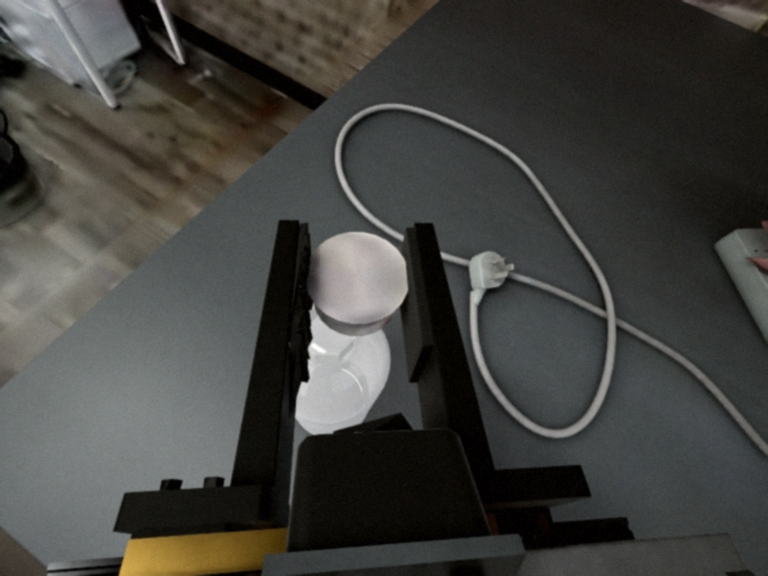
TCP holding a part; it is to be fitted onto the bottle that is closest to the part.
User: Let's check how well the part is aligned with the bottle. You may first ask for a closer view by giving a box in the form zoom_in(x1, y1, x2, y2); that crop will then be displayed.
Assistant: zoom_in(270, 220, 480, 430)
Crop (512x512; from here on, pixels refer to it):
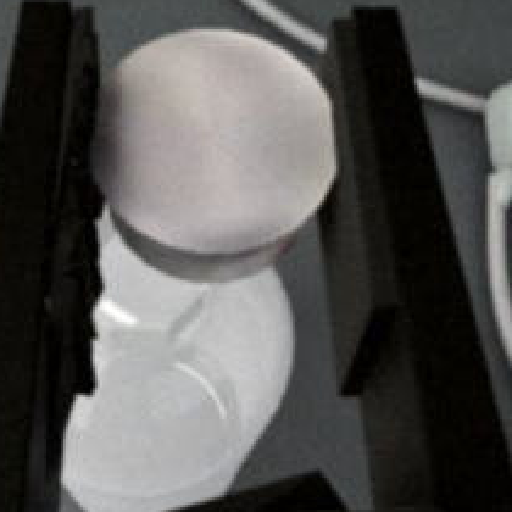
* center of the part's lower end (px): (209, 185)
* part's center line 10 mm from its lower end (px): (212, 156)
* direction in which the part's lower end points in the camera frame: [-0.11, 0.44, 0.89]
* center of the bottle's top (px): (139, 262)
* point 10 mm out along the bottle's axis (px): (137, 243)
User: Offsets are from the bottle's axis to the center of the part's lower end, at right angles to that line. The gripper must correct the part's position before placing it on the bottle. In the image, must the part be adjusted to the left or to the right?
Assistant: To the left
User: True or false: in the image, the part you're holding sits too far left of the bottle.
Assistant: False
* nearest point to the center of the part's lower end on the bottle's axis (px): (134, 191)
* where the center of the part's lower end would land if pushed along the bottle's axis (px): (201, 256)
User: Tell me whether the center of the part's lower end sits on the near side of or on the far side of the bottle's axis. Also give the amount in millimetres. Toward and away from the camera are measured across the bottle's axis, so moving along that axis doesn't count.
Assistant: 1.2 mm to the far side
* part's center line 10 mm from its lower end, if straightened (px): (213, 156)
